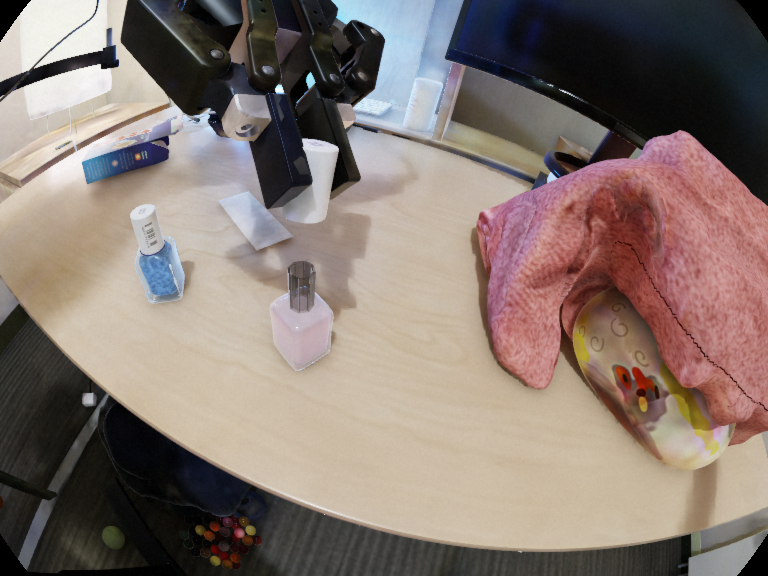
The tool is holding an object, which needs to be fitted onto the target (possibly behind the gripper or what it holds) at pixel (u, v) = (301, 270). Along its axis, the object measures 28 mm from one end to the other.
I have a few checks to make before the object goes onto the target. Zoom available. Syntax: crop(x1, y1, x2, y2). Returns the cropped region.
crop(170, 110, 400, 340)
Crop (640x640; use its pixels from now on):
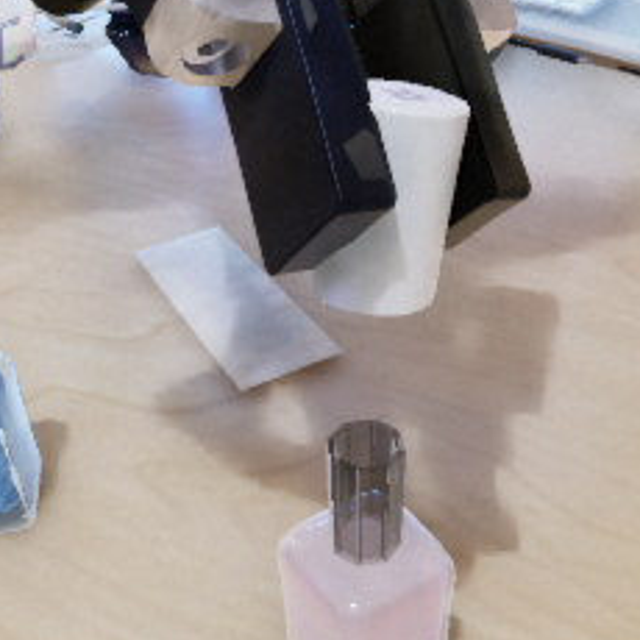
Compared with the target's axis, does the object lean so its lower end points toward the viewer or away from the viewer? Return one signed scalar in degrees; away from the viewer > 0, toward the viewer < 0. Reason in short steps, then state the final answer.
If it were straight, the object would be seen about 58° from end-on
It's seen about 65° from end-on
Its top leans 65 - 58 = 7° away from the viewer, so its lower end points toward the viewer
Final answer: -7
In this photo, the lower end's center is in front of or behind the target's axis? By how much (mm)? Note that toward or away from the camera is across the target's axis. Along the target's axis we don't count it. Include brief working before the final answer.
Lower end at (371, 287), target at (365, 445)
Gap along the axis ≈ 34.1 mm
Pushed straight on, it lands at (365, 465)
Its miss has a component of 20.3 px toward the viewer
Scale that way ≈ 4.16 px/mm
Offset = 20.3 / 4.16 = 4.9 mm
Final answer: 4.9 mm in front
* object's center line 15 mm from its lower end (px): (387, 185)
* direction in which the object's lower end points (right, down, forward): [-0.25, 0.78, 0.57]
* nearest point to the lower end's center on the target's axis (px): (371, 269)
